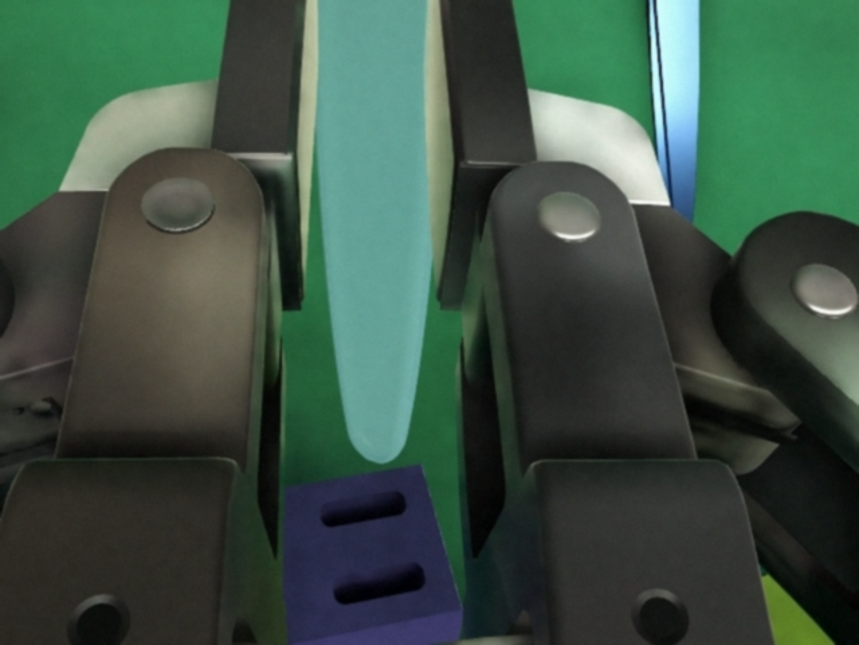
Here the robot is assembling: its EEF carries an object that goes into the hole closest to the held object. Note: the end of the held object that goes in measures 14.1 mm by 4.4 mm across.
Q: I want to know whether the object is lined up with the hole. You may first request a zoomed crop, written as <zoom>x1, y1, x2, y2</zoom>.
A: <zoom>150, 185, 610, 645</zoom>
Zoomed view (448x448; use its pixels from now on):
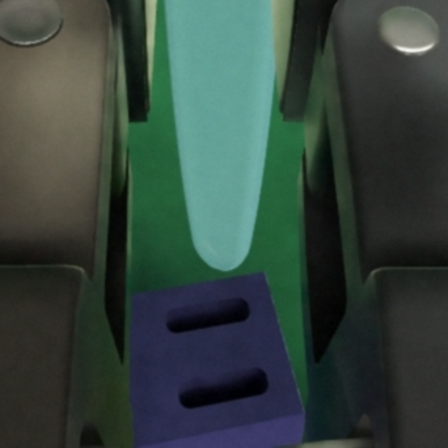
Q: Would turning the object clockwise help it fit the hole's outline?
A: No.
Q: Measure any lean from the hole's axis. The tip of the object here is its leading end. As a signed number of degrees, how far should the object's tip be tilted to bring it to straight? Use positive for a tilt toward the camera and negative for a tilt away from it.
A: -11°
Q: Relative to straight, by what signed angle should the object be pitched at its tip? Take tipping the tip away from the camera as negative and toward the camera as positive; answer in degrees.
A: -11°
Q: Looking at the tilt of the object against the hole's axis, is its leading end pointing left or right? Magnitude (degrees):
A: 1° left
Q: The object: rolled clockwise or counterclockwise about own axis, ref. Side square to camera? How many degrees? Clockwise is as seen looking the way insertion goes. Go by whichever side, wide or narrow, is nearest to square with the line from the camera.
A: 26° clockwise
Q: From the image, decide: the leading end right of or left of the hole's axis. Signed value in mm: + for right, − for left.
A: 2.3
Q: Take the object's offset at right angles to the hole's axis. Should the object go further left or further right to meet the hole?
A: left
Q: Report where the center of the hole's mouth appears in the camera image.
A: (207, 314)
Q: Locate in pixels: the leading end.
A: (220, 266)
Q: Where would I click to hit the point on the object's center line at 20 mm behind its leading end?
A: (221, 167)
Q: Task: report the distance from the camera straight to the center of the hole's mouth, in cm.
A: 14.9 cm
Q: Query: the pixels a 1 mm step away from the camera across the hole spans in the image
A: 4.9
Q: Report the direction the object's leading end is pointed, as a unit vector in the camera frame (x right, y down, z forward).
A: [-0.04, 0.84, 0.55]
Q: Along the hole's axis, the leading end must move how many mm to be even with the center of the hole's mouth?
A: 13.5 mm
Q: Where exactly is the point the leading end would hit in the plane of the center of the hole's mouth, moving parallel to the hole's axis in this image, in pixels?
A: (221, 313)
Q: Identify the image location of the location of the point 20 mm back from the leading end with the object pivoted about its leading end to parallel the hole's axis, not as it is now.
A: (220, 184)
